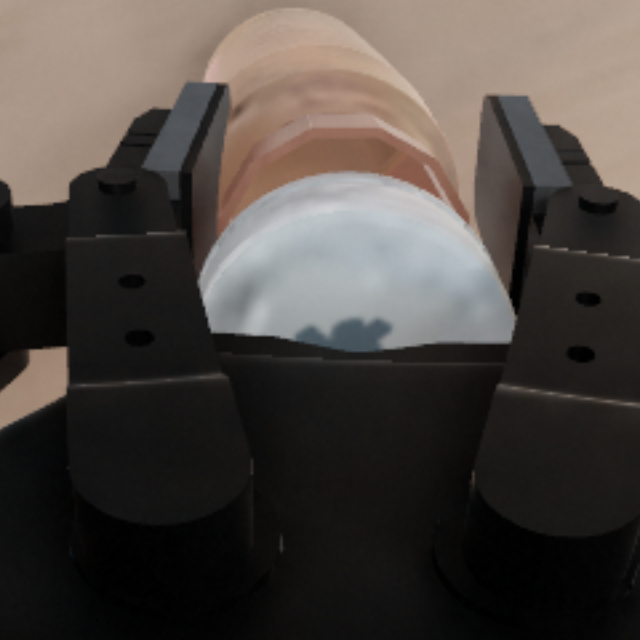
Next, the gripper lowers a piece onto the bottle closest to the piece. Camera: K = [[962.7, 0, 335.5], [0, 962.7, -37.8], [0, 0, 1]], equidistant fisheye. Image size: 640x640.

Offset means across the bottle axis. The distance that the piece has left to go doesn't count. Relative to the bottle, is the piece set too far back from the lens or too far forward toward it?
Too far back from the lens, 8.4 mm.
